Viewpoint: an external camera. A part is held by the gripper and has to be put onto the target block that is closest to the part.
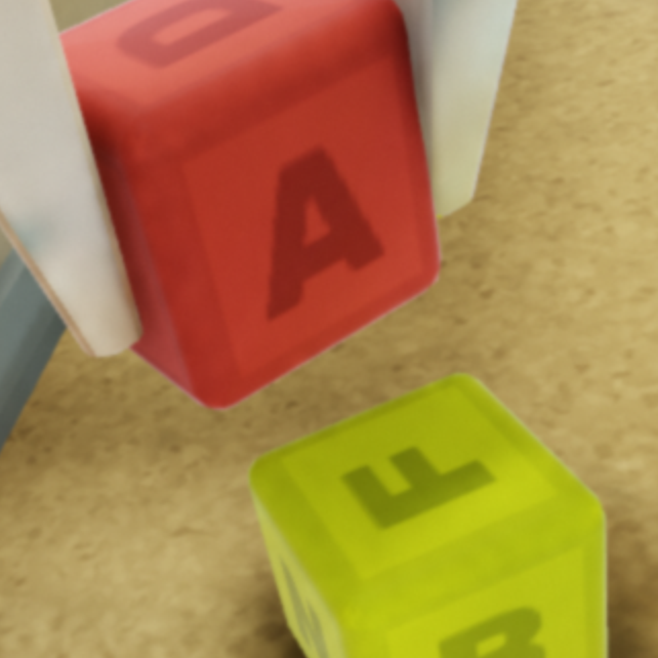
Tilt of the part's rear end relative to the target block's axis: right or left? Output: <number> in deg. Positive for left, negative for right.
0
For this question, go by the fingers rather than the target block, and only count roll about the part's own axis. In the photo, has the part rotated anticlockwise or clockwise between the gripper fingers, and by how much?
It has rotated 12° anticlockwise between the fingers.
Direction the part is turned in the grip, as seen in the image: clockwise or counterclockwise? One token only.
counterclockwise
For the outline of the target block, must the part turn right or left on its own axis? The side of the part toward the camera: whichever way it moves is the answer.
left
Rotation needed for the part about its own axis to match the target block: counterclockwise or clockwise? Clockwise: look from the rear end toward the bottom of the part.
clockwise
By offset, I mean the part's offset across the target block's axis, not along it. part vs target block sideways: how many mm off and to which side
14.2 mm, left
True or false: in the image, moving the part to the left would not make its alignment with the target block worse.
False
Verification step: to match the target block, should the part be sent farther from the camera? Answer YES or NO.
NO
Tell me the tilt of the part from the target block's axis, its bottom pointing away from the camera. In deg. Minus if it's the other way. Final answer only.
0
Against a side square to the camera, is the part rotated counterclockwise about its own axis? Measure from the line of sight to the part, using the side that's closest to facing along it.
yes
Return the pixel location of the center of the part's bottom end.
(257, 303)
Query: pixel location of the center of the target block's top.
(411, 475)
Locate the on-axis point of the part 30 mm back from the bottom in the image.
(197, 67)
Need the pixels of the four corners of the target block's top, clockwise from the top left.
(244, 454), (464, 362), (603, 498), (347, 611)
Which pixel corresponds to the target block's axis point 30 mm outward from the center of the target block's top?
(378, 264)
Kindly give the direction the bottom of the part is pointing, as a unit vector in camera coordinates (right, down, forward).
[0.23, 0.72, 0.66]
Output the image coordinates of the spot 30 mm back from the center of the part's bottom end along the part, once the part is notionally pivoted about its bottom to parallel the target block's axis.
(199, 67)
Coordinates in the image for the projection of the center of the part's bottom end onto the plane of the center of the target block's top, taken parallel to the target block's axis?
(285, 421)
